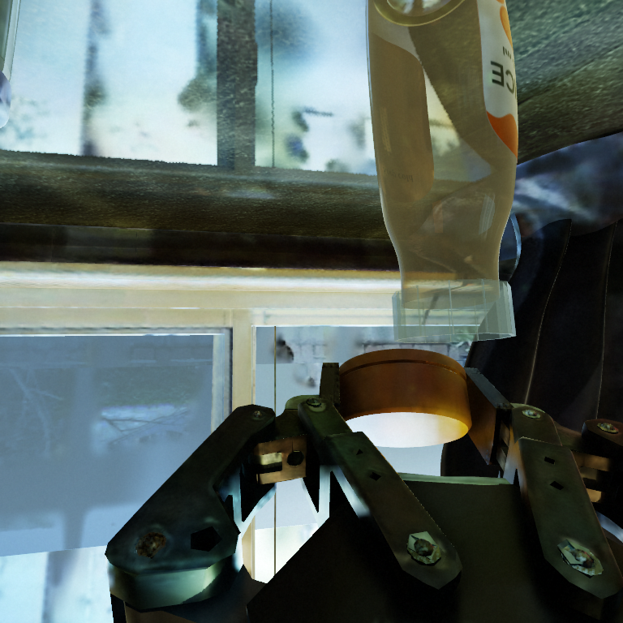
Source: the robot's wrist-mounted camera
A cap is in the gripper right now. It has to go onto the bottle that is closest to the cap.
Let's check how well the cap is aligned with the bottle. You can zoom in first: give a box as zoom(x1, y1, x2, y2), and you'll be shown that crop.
zoom(210, 240, 550, 580)
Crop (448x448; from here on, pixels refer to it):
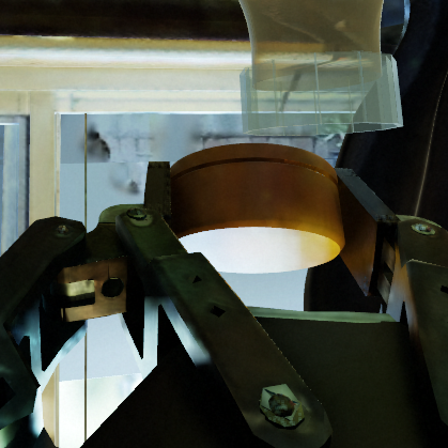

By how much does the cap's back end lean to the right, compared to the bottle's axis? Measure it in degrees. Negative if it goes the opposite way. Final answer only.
2

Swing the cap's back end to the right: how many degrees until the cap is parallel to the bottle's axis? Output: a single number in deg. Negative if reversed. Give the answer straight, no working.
-2

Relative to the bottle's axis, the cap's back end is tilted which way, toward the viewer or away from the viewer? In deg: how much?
Toward, 25°

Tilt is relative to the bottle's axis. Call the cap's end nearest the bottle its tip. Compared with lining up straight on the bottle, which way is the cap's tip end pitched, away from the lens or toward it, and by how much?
Away from the lens, 25°

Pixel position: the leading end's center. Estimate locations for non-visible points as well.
[247, 179]

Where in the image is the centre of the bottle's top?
[319, 130]

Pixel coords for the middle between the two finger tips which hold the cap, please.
[243, 186]

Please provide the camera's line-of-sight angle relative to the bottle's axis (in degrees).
86°

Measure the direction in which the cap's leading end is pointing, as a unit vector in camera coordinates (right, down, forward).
[0.06, -0.83, 0.55]

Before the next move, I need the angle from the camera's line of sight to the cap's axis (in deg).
66°

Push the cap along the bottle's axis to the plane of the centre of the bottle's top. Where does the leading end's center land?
[244, 133]

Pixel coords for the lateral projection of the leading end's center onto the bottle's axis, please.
[323, 178]

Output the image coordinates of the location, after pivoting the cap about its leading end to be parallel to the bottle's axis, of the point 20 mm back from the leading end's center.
[251, 243]
